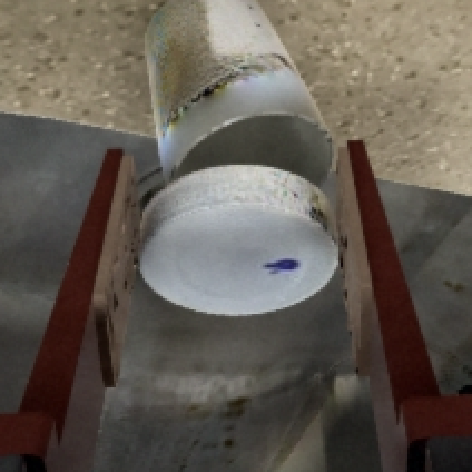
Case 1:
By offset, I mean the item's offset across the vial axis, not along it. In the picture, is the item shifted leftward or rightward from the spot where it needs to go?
It's shifted leftward.
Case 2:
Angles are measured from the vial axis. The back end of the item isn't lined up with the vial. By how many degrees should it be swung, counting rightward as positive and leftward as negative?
+14°
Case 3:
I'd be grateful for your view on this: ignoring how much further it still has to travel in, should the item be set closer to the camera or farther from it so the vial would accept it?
closer
